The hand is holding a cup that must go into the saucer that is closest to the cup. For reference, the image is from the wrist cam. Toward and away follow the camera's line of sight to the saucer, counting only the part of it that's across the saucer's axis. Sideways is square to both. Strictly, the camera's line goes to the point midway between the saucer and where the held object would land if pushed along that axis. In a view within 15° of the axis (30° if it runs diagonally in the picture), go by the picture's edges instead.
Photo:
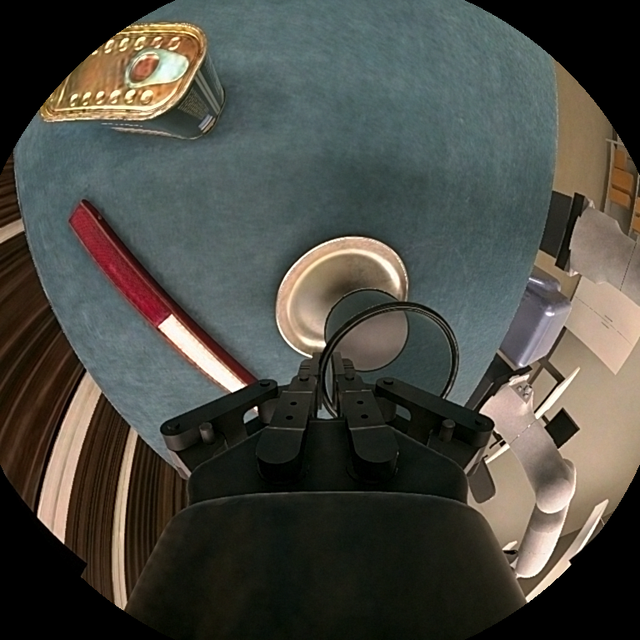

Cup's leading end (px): [367, 331]
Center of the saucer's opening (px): [347, 306]
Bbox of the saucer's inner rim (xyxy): [279, 239, 406, 357]
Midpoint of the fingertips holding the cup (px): [326, 369]
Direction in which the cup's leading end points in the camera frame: [0.00, -0.25, 0.97]
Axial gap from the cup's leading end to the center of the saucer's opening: 22.3 mm
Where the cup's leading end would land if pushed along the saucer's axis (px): [359, 318]
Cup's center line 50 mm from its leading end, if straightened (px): [390, 367]
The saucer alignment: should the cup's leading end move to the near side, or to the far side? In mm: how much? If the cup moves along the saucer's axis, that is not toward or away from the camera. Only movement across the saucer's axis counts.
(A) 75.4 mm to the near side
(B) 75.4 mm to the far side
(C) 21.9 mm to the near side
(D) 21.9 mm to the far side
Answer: C
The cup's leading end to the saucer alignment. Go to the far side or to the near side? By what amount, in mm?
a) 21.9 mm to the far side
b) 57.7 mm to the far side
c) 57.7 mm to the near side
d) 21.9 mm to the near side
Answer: d
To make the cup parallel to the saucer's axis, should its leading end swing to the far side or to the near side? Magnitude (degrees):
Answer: Near side, 25°
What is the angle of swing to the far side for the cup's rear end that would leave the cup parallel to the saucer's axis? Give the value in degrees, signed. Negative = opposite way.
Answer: 25
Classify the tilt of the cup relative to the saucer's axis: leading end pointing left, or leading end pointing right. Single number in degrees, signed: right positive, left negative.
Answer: 1
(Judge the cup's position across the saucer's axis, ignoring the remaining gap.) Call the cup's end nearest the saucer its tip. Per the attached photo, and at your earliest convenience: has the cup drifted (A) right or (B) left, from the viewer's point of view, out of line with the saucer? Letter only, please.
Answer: A
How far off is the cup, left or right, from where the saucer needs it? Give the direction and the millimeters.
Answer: 2.5 mm right
